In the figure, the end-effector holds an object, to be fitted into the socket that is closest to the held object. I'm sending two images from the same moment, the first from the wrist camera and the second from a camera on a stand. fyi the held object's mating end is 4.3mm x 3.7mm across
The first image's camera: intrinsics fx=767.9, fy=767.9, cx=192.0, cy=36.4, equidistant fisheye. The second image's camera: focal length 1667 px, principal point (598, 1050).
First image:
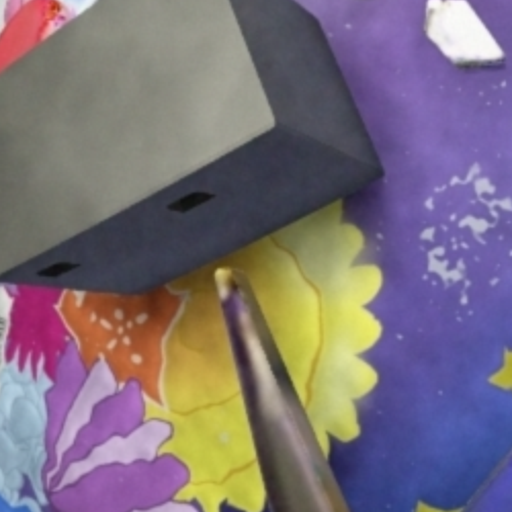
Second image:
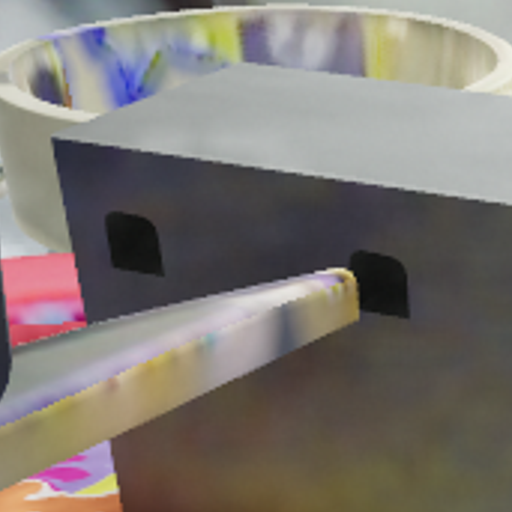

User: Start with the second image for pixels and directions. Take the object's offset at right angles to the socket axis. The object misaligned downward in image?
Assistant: No

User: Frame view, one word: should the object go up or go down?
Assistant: down

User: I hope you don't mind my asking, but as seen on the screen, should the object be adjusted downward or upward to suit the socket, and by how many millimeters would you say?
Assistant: Downward, 0.7 mm

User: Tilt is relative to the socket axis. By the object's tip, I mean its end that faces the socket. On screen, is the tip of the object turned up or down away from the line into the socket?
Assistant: down

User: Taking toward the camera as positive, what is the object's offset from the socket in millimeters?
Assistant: 4.9 mm

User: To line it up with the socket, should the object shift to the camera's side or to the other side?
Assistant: the other side

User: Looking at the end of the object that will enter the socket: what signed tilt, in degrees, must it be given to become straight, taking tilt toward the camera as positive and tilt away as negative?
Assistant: 10°

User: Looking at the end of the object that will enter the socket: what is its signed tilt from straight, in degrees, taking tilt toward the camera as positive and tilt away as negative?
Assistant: -10°
